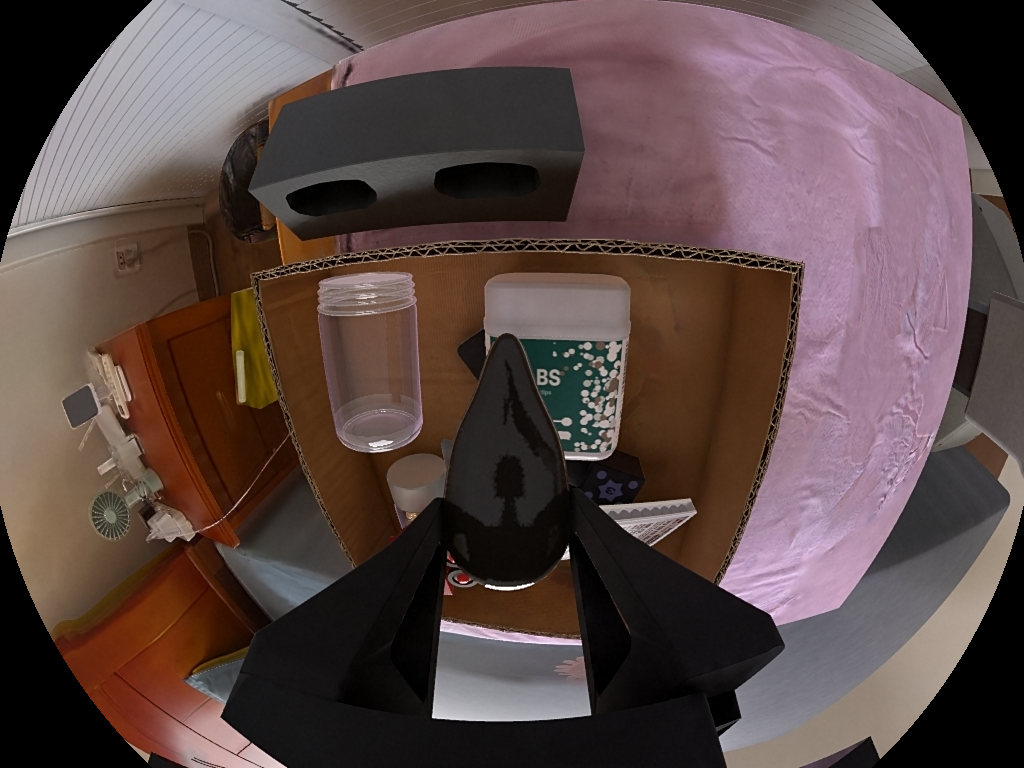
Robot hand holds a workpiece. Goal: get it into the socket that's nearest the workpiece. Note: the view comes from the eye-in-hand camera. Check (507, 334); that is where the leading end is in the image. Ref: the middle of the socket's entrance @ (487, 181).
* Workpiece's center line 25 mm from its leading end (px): (507, 405)
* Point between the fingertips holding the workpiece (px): (506, 507)
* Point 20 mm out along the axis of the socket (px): (486, 223)
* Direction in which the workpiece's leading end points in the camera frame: [0.00, -0.97, 0.22]
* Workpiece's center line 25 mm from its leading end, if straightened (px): (508, 406)
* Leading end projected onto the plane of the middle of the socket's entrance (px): (505, 193)

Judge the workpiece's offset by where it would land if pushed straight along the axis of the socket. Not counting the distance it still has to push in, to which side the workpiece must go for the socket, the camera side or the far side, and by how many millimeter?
To the camera side, 8.4 mm.

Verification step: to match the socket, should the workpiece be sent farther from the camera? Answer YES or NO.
NO

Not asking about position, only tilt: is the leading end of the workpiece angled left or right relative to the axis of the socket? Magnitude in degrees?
Right, 1°

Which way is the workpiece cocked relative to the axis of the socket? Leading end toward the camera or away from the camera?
Away

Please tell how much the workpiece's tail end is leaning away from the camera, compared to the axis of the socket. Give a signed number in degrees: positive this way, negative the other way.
-6
